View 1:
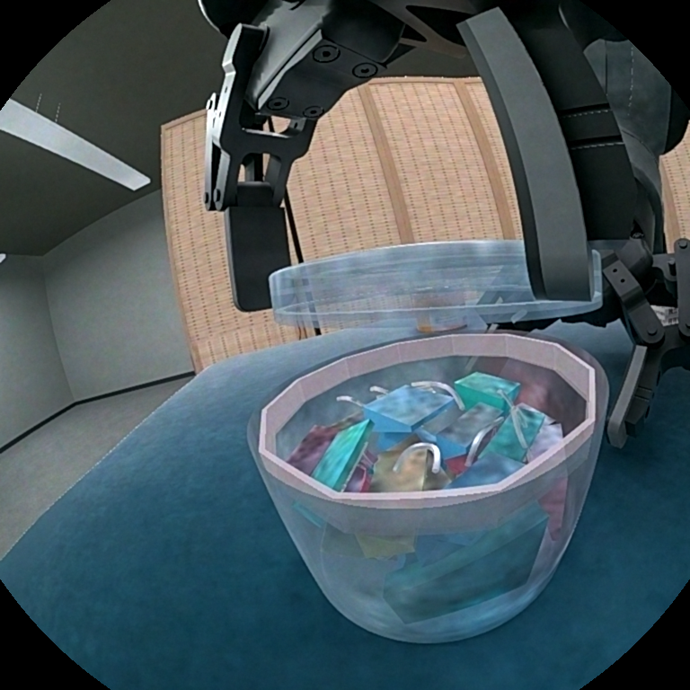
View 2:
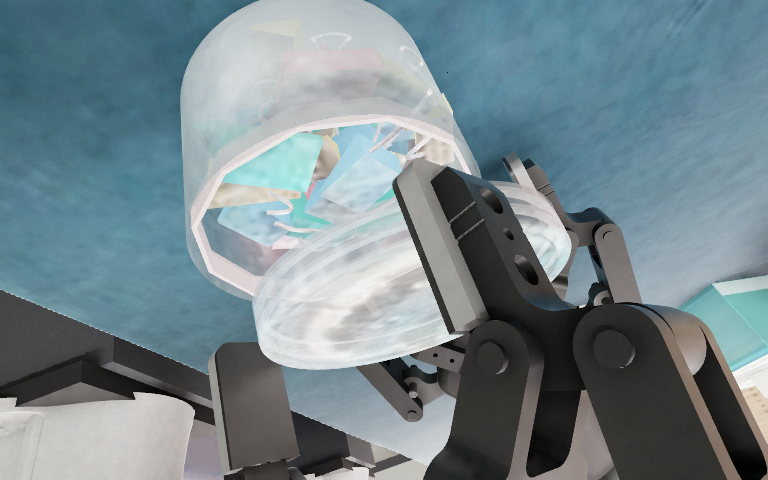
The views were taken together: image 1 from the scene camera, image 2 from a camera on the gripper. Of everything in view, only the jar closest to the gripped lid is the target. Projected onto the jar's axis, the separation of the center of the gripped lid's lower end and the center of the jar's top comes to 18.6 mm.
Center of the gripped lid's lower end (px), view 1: (437, 300)
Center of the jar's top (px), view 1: (423, 378)
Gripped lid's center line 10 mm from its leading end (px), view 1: (435, 269)
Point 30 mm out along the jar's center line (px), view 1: (404, 269)
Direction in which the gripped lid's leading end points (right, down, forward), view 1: [0.11, 0.97, 0.20]
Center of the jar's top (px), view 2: (342, 228)
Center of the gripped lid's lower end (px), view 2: (408, 276)
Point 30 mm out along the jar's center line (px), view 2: (363, 306)
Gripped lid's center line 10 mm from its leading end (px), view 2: (417, 303)
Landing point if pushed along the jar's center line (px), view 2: (393, 233)
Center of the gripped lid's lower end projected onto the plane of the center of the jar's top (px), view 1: (445, 355)
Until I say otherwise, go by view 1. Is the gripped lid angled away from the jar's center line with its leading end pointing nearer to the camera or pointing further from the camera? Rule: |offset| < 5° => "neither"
neither
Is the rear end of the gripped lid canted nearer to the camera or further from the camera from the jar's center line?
Further
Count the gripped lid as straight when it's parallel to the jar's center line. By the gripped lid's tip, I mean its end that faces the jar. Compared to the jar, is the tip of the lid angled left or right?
Left.
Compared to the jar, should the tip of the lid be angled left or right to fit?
Right.
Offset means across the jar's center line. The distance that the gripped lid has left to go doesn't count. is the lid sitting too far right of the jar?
yes
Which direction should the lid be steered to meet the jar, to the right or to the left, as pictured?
It should be steered to the left.
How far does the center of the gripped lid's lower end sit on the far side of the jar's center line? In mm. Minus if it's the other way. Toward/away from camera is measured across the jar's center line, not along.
18
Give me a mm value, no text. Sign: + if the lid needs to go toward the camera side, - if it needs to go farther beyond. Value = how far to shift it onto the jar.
18
